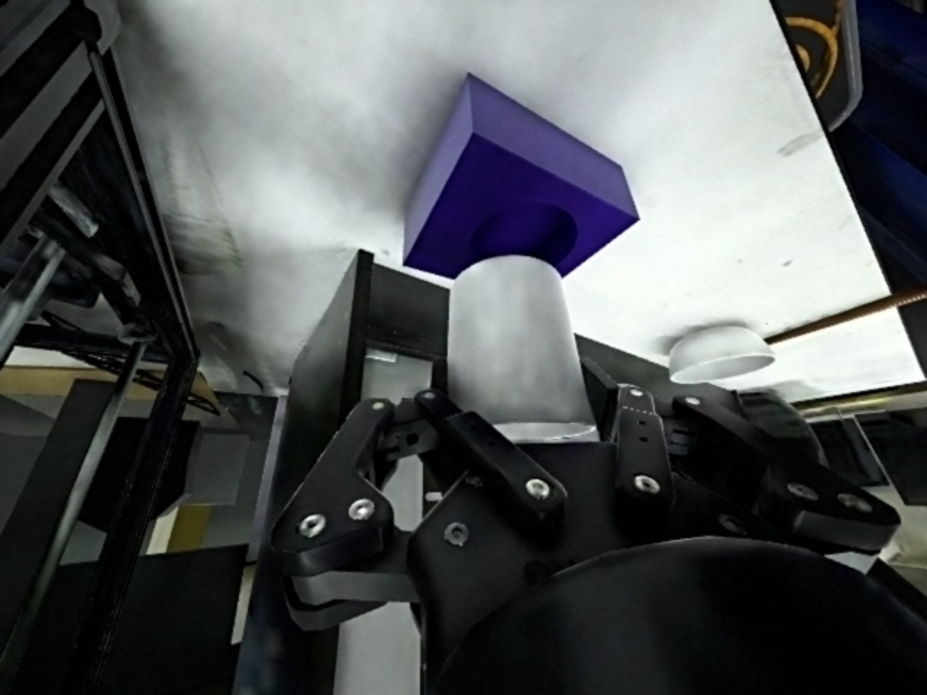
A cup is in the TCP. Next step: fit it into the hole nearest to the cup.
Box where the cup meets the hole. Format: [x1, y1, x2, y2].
[390, 210, 720, 540]
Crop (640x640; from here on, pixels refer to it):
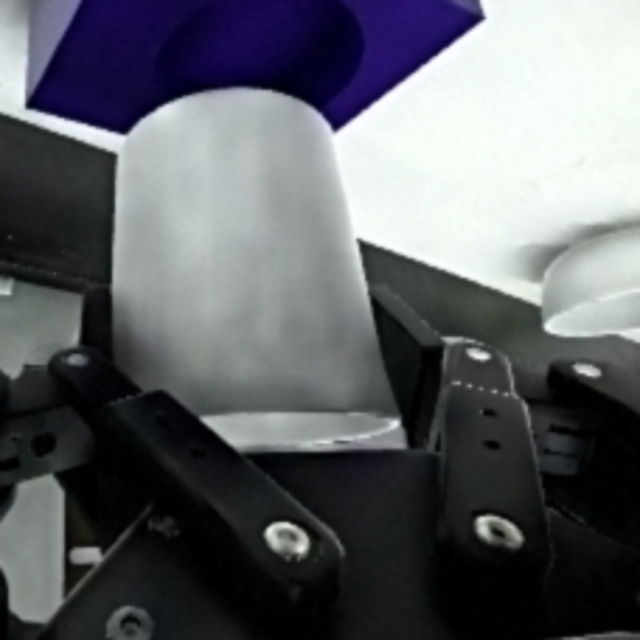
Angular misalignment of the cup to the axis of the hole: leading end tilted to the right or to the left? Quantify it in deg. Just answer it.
1 degree right
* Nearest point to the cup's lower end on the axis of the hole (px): [267, 150]
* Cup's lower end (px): [222, 150]
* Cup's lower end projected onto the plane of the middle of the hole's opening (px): [214, 70]
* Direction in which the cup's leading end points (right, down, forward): [-0.02, -0.92, 0.38]
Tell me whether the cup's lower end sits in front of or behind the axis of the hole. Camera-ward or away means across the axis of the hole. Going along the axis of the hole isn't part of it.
In front
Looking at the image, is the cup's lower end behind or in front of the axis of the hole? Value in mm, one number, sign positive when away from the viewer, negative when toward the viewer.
-3.7
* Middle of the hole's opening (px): [256, 71]
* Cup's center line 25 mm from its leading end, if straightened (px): [231, 224]
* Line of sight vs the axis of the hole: 50 degrees
